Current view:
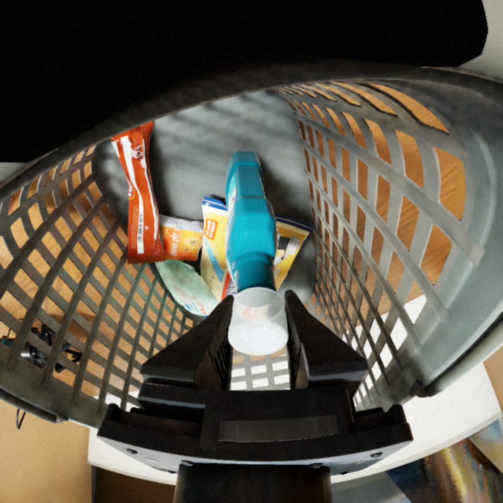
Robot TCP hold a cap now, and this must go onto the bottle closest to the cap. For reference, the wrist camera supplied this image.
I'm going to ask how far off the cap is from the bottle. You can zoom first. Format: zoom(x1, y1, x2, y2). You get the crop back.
zoom(210, 260, 310, 360)
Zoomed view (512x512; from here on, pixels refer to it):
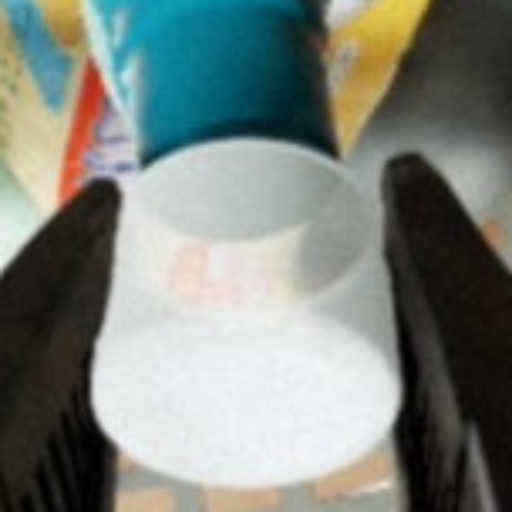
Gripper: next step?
Swing the cap's tail end 5° right and 7° away from the camera, pivoting on its leading end. Then guide it straight on.
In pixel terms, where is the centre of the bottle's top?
[240, 189]
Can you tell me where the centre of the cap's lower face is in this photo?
[246, 232]
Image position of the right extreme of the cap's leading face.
[383, 224]
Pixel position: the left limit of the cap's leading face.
[111, 238]
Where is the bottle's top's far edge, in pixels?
[247, 247]
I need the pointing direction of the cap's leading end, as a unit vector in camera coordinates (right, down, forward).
[0.02, -0.59, 0.81]
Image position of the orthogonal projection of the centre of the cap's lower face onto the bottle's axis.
[245, 232]
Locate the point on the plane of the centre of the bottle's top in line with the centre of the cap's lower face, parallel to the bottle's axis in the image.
[241, 189]
